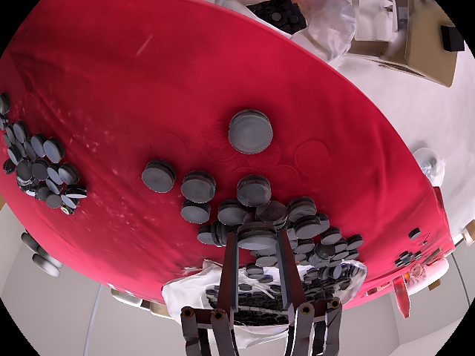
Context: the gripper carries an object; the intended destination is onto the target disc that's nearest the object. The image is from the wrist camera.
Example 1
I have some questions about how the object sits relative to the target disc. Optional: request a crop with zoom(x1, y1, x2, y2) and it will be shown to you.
zoom(200, 170, 300, 270)
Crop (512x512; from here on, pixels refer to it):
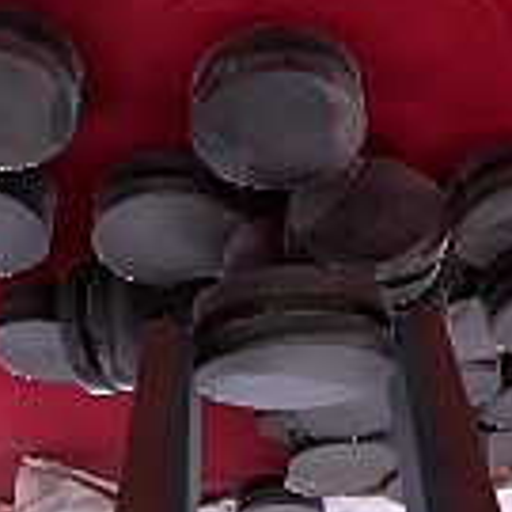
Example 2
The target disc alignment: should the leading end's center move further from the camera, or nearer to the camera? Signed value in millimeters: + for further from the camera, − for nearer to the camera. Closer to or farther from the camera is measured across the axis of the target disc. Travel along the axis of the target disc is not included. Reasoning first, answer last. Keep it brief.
Leading end at (291, 307), target disc at (278, 134)
Gap along the axis ≈ 35.3 mm
Pushed straight on, it lands at (283, 151)
Its miss has a component of 17.7 px further from the camera
Scale that way ≈ 3.56 px/mm
Offset = 17.7 / 3.56 = 5.0 mm
So: -5.0
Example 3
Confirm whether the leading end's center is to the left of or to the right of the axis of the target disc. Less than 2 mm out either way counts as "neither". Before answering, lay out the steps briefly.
Leading end at (291, 307), target disc at (278, 134)
Gap along the axis ≈ 35.3 mm
Pushed straight on, it lands at (283, 151)
Its miss has a component of 3.5 px to the right
Scale that way ≈ 5.27 px/mm
Offset = 3.5 / 5.27 = 0.7 mm
So: neither
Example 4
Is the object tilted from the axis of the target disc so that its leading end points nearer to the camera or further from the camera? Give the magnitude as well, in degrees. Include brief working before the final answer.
If it were straight, the object would be seen about 58° from end-on
It's seen about 67° from end-on
Its rear end leans 67 - 58 = 9° further from the camera, so its leading end points nearer to the camera
So: nearer, 9°
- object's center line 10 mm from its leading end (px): (294, 362)
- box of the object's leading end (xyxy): [192, 263, 389, 343]
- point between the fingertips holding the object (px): (293, 361)
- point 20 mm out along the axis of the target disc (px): (283, 217)
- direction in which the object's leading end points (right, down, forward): [0.00, -0.77, 0.64]
